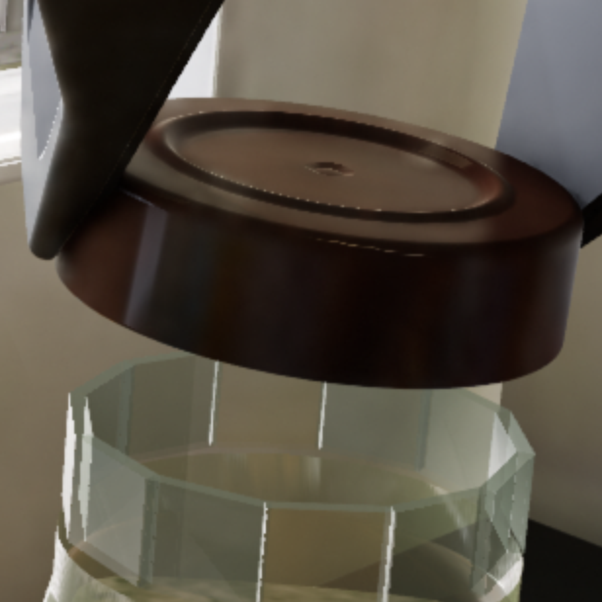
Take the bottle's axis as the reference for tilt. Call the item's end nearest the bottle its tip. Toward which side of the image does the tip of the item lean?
Left
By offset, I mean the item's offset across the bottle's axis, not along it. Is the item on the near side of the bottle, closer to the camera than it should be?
No
